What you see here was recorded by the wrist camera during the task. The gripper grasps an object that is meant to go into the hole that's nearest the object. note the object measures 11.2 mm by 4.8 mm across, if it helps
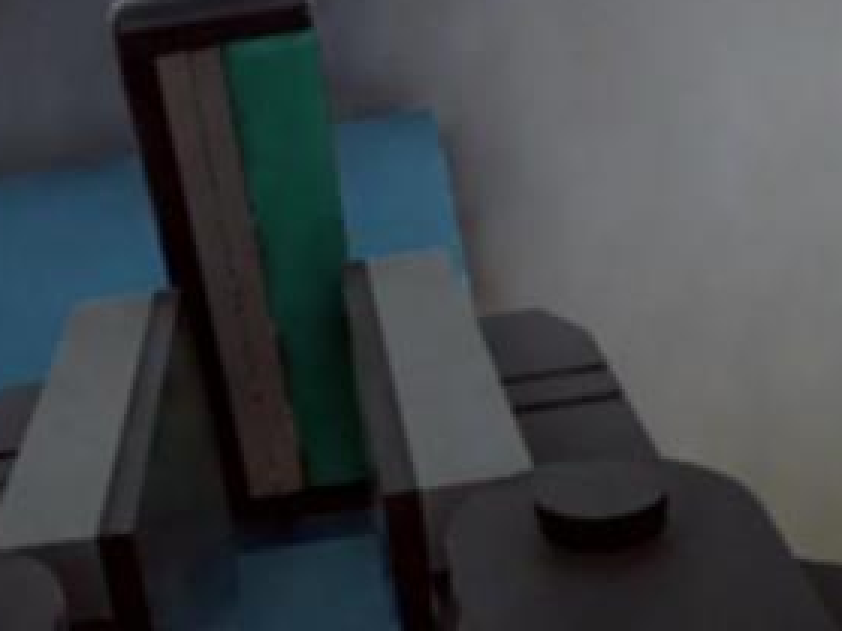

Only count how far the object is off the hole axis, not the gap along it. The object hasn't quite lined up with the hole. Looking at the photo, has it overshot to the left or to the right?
It has overshot to the left.
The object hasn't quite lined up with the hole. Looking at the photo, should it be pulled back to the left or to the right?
It should be pulled back to the right.
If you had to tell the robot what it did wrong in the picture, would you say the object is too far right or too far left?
I'd say it's too far left.
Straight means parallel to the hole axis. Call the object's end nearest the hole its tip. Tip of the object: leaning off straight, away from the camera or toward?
Away
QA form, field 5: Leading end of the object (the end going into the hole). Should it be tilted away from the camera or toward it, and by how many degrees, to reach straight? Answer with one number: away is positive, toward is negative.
-7°
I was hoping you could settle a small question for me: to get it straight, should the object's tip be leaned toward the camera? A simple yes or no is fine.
Yes
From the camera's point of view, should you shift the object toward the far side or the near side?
The far side
